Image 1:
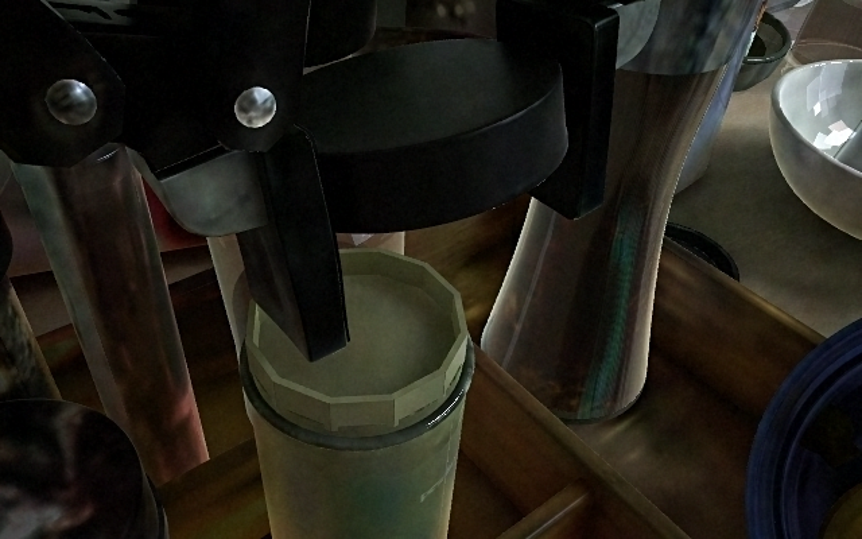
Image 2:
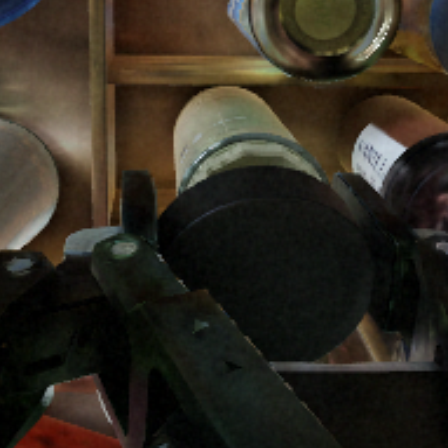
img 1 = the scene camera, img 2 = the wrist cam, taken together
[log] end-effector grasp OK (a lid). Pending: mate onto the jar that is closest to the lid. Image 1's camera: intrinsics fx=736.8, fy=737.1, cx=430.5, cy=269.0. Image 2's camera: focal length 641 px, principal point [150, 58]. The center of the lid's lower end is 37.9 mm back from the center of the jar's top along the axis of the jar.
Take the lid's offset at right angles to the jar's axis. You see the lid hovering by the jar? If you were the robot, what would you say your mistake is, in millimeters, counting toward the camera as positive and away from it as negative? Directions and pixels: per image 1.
+0.7 mm

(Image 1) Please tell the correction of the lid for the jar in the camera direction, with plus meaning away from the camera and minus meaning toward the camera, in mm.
+0.7 mm

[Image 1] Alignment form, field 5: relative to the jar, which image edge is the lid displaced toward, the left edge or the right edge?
Right edge

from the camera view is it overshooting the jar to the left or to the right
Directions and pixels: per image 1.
to the right

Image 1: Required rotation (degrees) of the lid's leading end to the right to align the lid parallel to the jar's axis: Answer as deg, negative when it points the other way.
-12

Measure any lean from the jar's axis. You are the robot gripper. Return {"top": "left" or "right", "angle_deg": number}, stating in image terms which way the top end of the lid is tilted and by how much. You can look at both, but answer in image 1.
{"top": "left", "angle_deg": 12}

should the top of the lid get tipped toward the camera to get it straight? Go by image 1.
yes

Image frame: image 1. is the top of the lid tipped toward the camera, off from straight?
no
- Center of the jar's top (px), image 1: [357, 316]
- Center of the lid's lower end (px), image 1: [415, 157]
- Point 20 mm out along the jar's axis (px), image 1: [356, 238]
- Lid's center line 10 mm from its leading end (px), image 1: [404, 99]
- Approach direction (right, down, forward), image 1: [-0.05, 0.75, 0.65]
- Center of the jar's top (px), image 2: [259, 221]
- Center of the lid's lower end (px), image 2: [251, 257]
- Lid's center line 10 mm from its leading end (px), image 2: [261, 287]
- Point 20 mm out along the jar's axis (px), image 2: [270, 250]
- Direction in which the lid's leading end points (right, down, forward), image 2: [-0.06, -0.37, 0.93]
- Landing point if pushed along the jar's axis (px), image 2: [233, 200]
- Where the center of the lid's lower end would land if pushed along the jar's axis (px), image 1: [407, 319]

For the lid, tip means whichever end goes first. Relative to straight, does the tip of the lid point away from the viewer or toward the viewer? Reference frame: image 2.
toward

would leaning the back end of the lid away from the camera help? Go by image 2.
no
